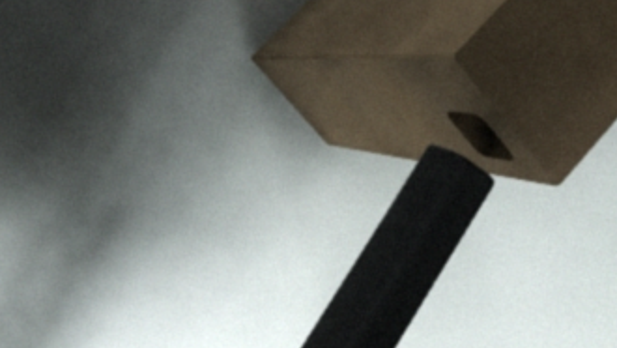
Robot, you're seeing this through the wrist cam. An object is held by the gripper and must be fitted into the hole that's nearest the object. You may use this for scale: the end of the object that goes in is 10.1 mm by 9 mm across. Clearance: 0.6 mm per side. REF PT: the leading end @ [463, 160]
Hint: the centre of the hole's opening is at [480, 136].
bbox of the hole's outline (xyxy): [442, 110, 518, 162]
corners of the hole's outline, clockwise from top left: [442, 110], [479, 113], [518, 162], [480, 156]
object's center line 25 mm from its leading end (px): [374, 304]
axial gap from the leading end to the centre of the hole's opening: 6.4 mm
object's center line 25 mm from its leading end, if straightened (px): [351, 284]
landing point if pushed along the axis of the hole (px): [491, 130]
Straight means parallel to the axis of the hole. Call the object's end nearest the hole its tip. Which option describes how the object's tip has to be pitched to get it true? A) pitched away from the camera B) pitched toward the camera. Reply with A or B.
A
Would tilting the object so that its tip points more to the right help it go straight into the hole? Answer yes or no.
yes
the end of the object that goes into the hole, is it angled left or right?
left
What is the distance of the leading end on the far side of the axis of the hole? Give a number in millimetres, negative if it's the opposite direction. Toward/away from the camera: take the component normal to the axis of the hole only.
-5.2
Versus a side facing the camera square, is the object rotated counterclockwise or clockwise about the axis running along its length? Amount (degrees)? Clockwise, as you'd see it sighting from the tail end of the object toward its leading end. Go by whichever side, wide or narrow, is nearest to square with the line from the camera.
clockwise, 33°
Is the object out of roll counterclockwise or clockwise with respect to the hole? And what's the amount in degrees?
clockwise, 5°
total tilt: 14°
